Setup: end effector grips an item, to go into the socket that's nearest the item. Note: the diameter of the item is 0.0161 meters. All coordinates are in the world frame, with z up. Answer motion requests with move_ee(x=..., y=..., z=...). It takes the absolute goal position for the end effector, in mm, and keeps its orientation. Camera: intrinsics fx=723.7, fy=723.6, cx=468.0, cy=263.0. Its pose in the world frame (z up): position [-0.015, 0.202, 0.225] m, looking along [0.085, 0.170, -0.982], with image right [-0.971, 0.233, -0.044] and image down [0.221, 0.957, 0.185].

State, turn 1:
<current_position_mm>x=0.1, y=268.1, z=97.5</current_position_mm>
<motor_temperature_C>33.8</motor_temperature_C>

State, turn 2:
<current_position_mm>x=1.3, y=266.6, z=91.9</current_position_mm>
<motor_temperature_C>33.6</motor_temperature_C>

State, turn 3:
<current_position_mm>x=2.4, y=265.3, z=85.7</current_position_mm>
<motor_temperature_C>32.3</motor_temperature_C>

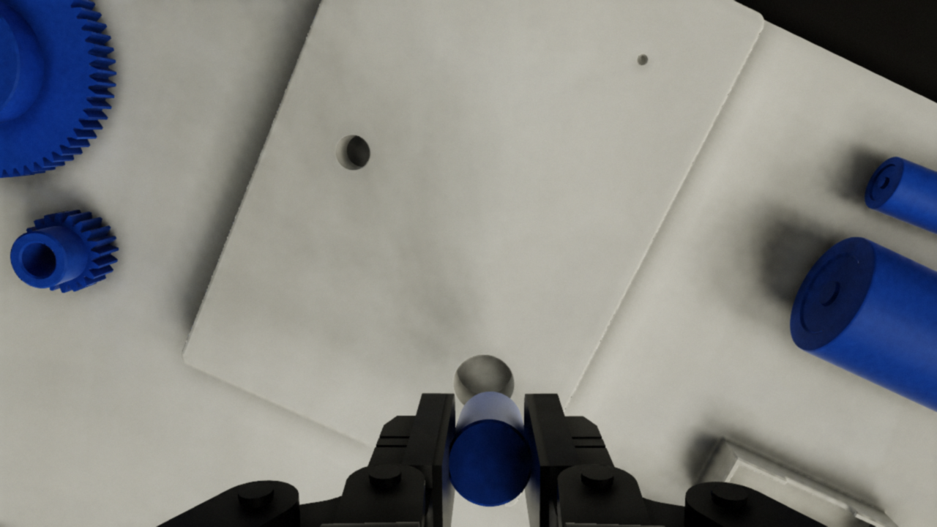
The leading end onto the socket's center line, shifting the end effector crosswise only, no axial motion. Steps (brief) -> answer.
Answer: Now at x=2.4, y=265.3, z=85.7
Move by x=1.4, y=-3.8, z=0.0
x: 2.4 + 1.4 = 3.8
y: 265.3 - 3.8 = 261.5
z: 85.7 + 0.0 = 85.7
So: move_ee(x=3.8, y=261.5, z=85.7)
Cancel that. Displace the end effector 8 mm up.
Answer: move_ee(x=2.4, y=265.3, z=93.7)
